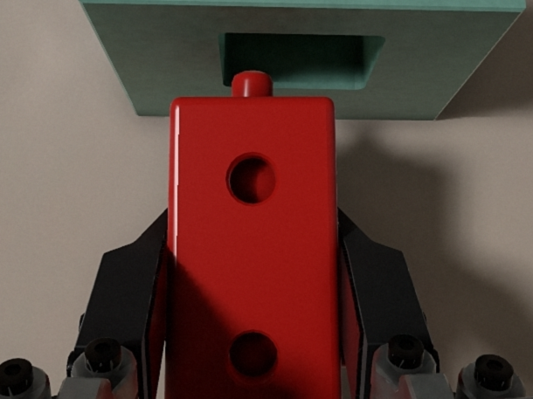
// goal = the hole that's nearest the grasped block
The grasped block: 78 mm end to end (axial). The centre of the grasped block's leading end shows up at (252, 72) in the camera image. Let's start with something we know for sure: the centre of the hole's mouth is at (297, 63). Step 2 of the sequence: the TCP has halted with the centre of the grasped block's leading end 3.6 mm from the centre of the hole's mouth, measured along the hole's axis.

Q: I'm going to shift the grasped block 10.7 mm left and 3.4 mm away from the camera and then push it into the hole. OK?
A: No. That move goes the wrong way. Tilt the grasped block's back end 9° towards the camera, pivoting on its leading end. Shift the grasped block 10.7 mm right and 3.4 mm away from the camera. Then push it straight in.
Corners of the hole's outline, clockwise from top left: (217, 32), (387, 35), (363, 89), (223, 87)
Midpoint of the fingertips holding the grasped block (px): (252, 203)
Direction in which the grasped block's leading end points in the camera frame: [0.00, -0.98, 0.20]
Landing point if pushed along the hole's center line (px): (252, 58)
